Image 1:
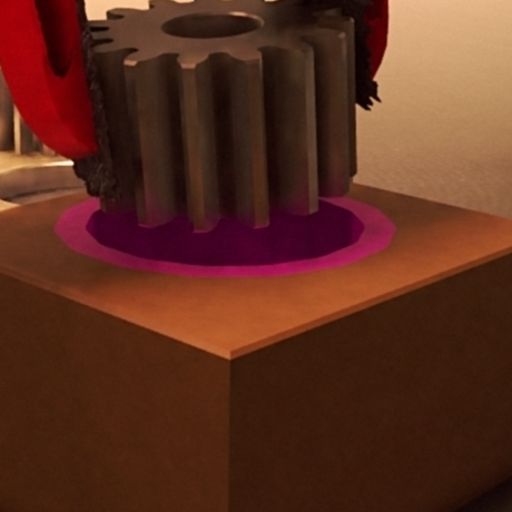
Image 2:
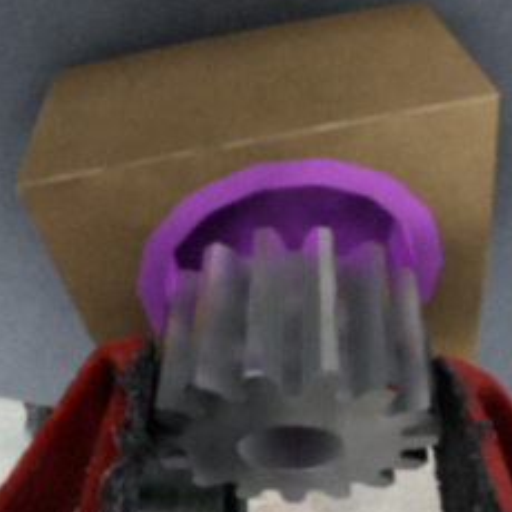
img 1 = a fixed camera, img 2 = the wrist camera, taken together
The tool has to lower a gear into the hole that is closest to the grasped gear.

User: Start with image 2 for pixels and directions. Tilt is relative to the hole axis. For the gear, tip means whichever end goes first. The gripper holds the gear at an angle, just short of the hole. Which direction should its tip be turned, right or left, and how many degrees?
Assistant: Left, 8 degrees

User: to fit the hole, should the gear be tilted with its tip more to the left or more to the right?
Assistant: left

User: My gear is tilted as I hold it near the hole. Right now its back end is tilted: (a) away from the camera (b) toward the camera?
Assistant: a

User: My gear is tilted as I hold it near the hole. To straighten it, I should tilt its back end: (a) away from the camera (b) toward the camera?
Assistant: b
